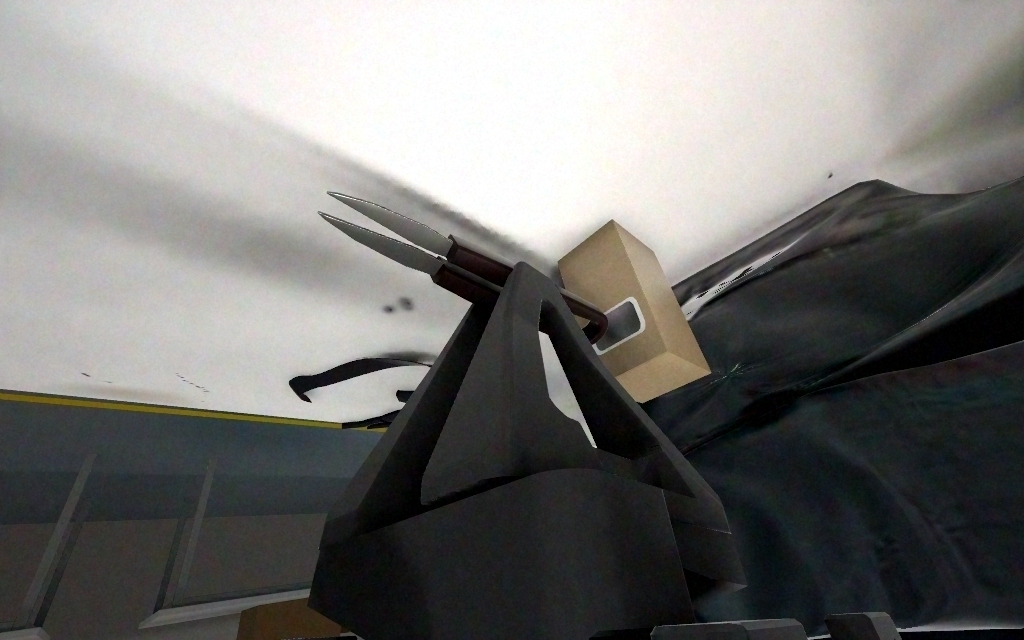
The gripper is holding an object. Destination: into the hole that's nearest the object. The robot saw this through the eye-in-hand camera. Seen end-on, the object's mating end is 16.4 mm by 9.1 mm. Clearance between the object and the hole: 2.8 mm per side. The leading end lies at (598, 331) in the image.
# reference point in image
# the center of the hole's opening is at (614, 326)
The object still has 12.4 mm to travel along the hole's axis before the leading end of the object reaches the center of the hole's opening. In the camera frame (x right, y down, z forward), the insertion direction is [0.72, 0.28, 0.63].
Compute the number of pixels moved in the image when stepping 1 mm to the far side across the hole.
2.0
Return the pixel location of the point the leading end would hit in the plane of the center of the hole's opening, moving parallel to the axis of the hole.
(615, 339)
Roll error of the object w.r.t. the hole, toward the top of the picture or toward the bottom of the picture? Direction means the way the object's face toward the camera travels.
Up
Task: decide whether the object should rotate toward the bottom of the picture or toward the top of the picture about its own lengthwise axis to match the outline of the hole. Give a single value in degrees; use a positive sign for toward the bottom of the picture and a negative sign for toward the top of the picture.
23
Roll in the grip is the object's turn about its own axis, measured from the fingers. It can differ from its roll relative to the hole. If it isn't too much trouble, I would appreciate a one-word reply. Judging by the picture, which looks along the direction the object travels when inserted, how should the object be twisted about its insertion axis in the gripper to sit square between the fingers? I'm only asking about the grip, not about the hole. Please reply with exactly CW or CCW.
CW
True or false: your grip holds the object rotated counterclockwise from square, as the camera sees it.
True
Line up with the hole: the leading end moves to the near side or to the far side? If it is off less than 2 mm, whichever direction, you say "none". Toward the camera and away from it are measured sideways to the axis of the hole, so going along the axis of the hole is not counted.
Far side
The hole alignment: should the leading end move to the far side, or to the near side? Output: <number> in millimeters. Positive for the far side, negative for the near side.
4
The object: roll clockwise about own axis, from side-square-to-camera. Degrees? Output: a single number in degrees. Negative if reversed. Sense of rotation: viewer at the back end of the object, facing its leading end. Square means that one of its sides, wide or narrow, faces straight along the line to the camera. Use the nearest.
17
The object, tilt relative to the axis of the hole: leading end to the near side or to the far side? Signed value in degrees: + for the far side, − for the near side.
-1
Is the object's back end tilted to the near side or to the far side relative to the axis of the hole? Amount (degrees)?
1° to the far side
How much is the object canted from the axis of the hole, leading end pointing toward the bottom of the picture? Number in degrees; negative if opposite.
1
